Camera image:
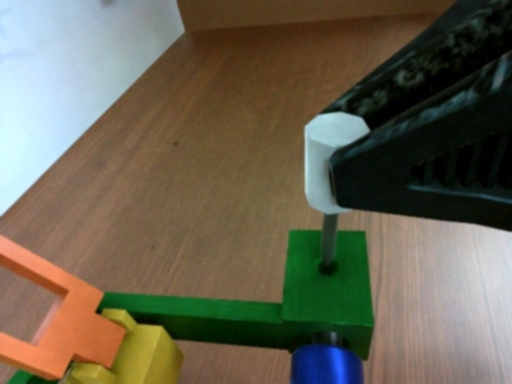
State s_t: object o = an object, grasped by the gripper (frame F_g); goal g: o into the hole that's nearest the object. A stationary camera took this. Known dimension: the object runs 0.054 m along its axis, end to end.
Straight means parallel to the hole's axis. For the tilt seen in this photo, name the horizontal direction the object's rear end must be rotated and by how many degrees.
Left, 3°

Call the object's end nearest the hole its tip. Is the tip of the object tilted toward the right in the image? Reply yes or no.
no

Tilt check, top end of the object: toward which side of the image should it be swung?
Left
